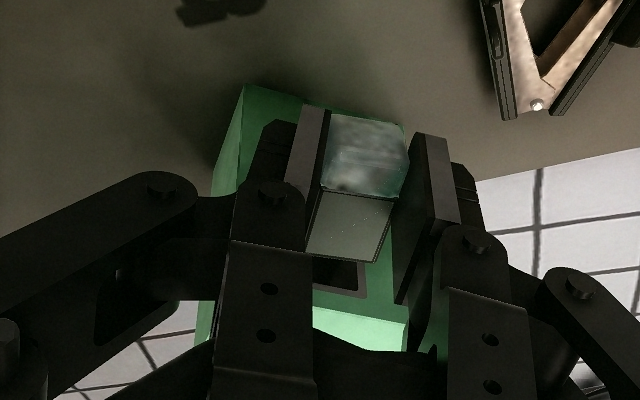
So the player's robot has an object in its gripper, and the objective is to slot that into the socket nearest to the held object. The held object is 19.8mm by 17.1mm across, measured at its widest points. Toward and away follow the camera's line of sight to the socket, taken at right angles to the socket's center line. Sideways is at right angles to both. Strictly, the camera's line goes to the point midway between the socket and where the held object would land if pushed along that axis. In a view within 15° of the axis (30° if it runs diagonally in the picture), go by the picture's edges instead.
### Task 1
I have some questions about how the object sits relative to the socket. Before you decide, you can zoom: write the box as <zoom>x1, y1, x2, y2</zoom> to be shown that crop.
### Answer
<zoom>210, 60, 480, 330</zoom>
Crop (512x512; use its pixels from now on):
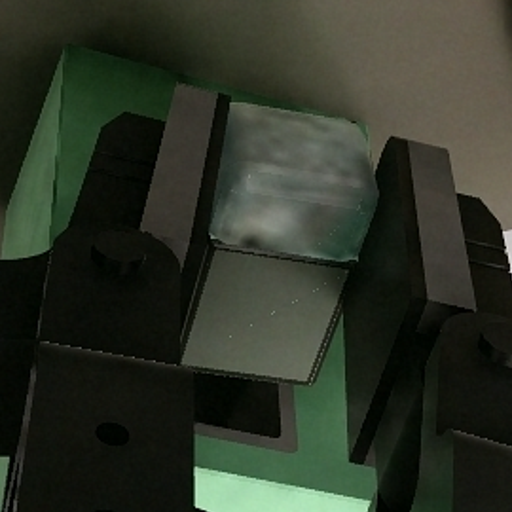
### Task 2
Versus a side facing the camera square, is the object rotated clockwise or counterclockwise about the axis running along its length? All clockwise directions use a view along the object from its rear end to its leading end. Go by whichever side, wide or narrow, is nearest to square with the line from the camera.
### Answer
Counterclockwise
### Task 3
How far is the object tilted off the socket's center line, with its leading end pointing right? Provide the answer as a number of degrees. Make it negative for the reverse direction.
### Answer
9
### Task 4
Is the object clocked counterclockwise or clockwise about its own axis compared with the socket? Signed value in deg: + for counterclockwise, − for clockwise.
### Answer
0
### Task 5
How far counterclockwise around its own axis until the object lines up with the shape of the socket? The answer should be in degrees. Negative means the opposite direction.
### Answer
0
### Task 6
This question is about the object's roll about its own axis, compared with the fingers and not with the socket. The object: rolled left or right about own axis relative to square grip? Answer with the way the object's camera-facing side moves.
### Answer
Right
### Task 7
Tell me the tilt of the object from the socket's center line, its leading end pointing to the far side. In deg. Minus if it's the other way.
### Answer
-4
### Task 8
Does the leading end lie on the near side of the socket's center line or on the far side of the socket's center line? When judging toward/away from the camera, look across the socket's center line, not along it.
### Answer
Far side
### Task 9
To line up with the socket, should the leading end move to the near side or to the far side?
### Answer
Near side
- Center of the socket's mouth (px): [202, 366]
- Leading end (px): [236, 337]
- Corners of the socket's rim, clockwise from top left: [126, 296], [274, 330], [282, 439], [123, 407]
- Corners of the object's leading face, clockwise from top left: [162, 286], [301, 306], [314, 391], [166, 371]
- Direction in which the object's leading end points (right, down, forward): [-0.23, 0.76, 0.61]
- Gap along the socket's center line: 6 mm
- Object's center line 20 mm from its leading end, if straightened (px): [293, 237]
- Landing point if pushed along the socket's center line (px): [221, 365]
